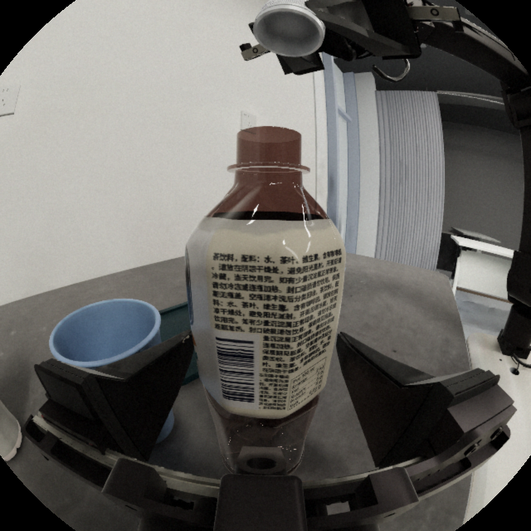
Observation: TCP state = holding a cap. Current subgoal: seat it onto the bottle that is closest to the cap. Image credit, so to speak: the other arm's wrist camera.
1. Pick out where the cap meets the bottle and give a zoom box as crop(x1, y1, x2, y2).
crop(180, 0, 380, 200)
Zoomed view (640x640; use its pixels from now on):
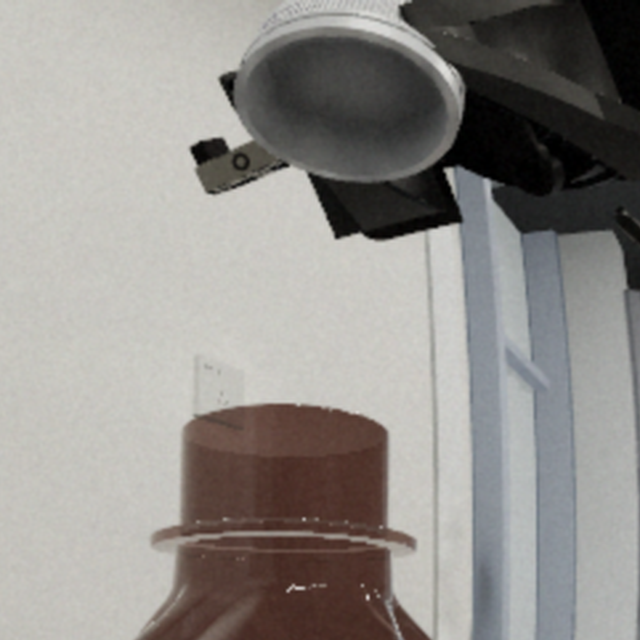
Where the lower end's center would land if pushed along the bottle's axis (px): (346, 429)
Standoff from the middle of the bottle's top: 50.2 mm
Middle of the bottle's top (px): (285, 433)
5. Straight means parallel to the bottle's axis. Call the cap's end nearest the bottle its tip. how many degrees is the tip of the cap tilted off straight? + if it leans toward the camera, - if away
+11°
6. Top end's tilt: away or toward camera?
away
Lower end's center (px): (344, 110)
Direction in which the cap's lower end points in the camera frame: [-0.20, 0.97, 0.11]
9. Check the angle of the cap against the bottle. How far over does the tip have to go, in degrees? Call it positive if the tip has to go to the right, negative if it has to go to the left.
+10°
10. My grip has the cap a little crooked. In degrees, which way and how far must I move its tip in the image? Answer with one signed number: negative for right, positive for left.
-10°
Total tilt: 15°
